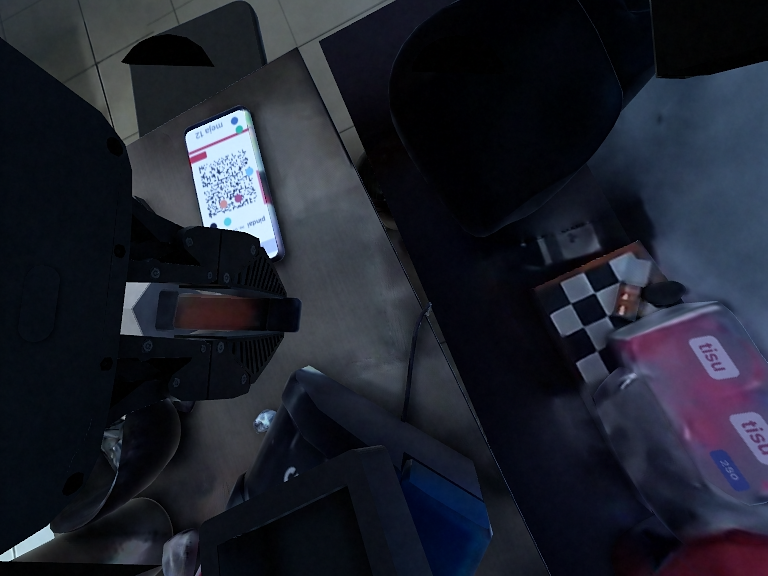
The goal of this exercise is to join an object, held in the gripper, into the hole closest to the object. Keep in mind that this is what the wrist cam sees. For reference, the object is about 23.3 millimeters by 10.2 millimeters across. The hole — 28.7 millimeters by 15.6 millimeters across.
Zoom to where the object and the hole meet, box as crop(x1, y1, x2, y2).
crop(130, 220, 310, 400)
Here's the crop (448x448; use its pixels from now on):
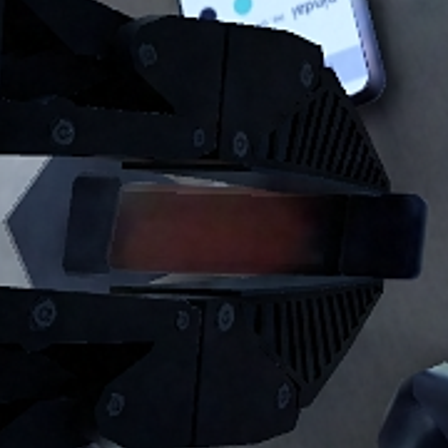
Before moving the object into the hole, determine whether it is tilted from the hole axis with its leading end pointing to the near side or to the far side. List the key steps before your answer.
Leading end at (119, 226)
50 mm back along its center line: (303, 233)
If it were straight, that would be at (290, 234)
The difference has a component of 14.1 px to the far side
At about 2.32 px/mm, that's 14.1 / 2.32 = 6.1 mm
Its rear end leans asin(6.1 / 50) = 7° that way, so its leading end points to the near side
Answer: near side
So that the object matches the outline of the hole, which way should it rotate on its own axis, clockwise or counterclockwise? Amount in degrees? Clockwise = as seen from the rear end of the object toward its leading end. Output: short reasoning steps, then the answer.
Across its leading end, its midline runs from (110, 268) to (127, 185)
Matched to the hole, that would run from (114, 269) to (123, 184)
So it's rolled about 7° clockwise
Answer: counterclockwise, 7°
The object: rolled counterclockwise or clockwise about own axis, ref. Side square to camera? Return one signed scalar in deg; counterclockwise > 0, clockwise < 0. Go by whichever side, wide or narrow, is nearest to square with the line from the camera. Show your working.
Across its leading end, its midline runs from (110, 268) to (127, 185)
Square to the camera, that would run from (114, 269) to (123, 184)
So it's rolled about 8° clockwise
Answer: -8
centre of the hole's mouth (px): (93, 225)
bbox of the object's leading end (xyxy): [100, 184, 136, 269]
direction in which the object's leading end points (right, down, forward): [-1.00, -0.03, 0.05]
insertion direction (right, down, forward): [-0.99, -0.03, 0.17]
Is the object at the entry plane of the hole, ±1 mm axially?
no
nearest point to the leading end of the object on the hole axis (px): (118, 226)
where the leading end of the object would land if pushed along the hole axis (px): (94, 225)
